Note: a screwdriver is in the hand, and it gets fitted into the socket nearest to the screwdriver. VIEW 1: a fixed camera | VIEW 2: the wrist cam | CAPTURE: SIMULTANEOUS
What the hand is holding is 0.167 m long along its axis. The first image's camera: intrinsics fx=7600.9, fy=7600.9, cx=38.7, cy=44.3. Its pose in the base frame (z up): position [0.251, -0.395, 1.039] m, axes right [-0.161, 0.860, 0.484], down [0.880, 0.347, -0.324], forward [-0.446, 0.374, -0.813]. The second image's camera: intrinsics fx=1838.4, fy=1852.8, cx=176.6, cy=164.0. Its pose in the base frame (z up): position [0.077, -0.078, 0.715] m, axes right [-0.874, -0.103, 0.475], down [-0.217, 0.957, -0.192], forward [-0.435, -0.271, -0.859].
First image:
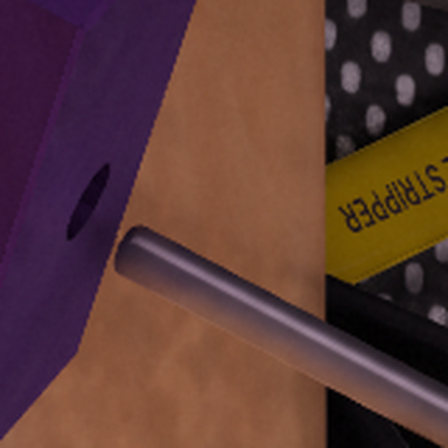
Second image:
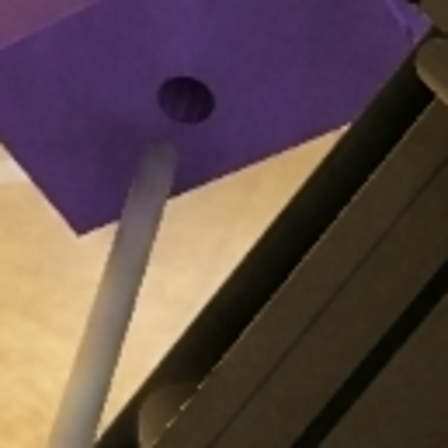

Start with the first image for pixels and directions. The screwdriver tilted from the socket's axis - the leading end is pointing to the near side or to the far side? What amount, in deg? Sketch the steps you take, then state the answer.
Leading end at [122, 245]
20 mm back along its center line: [328, 353]
If it were straight, that would be at [328, 355]
The difference has a component of 1.0 px to the near side
At about 1.99 px/mm, that's 1.0 / 1.99 = 0.5 mm
Its tail end leans asin(0.5 / 20) = 1° that way, so its leading end points to the far side
Final answer: far side, 1°
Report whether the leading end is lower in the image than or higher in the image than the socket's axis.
lower
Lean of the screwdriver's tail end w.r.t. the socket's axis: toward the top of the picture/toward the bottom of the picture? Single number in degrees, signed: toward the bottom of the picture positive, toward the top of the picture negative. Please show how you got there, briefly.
Leading end at [122, 245]
20 mm back along its center line: [328, 353]
If it were straight, that would be at [328, 355]
The difference has a component of 2.0 px toward the top of the picture
At about 11.91 px/mm, that's 2.0 / 11.91 = 0.2 mm
Its tail end leans asin(0.2 / 20) = 1° that way, so its leading end points toward the bottom of the picture
Final answer: -1
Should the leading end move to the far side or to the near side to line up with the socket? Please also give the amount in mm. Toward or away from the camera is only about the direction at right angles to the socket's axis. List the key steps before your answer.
The first image: leading end at [122, 245], socket at [88, 201]
The second image: leading end at [162, 152], socket at [185, 100]
Let g be the gap along the axis, d the offset away from the first image's camera, and s the offset downward in the first image
s ≈ 1.8 mm
In the first image it looks 4.3 mm out along the axis: 0.98 g + 0.2 d = 4.3
In the second image it looks 7.2 mm out along the axis: 0.62 g + 0.78 d + 0.11 s = 7.2
Solving: g = 3.1 mm, d = 6.6 mm
Final answer: near side, 6.6 mm
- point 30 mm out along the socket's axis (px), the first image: [400, 369]
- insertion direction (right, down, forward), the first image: [-0.86, -0.46, 0.22]
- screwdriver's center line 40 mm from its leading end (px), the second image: [94, 372]
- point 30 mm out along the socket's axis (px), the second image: [136, 259]
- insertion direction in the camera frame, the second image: [0.19, -0.62, 0.76]
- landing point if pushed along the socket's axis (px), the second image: [166, 138]
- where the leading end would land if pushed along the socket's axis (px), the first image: [91, 228]
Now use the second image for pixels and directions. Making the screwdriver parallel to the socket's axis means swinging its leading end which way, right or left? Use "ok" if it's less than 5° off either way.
ok
